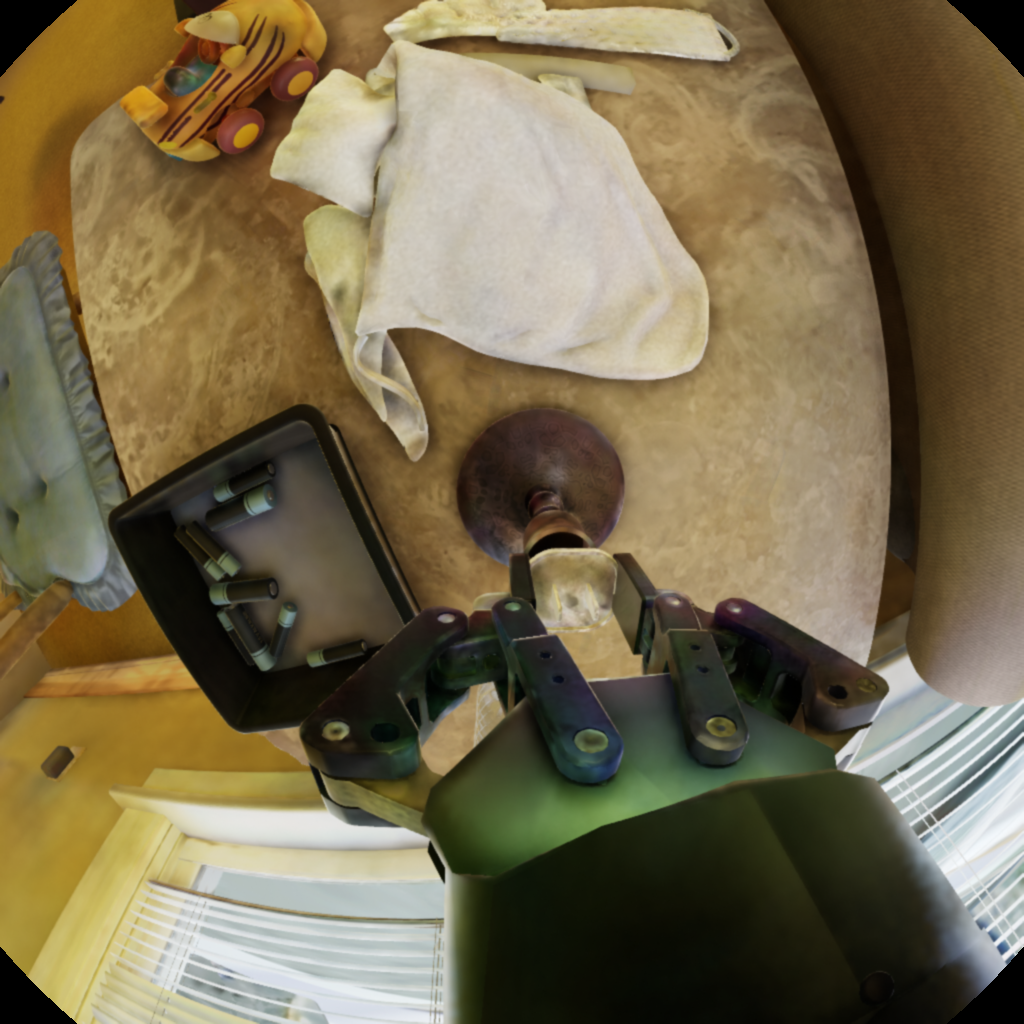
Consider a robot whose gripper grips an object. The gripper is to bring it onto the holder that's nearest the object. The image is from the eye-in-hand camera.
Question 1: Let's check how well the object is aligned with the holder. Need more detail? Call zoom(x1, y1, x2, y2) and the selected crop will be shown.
zoom(460, 490, 680, 710)
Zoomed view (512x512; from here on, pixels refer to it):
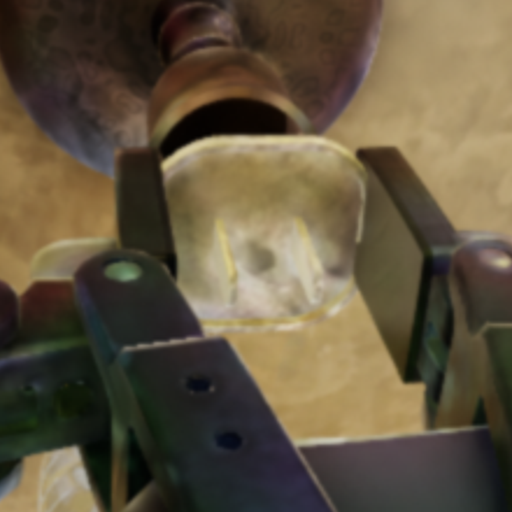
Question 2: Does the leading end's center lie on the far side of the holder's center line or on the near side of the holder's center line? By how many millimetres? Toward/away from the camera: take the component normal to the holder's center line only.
9.4 mm to the far side
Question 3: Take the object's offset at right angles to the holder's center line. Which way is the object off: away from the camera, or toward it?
away
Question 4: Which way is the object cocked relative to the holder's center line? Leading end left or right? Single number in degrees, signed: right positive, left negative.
-1
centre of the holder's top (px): [233, 173]
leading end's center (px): [255, 231]
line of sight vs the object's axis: 30°
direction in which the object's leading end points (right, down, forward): [-0.04, -0.32, 0.95]
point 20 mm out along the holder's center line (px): [249, 232]
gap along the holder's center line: 3.7 mm
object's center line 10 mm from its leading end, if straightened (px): [264, 262]
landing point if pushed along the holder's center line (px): [253, 221]
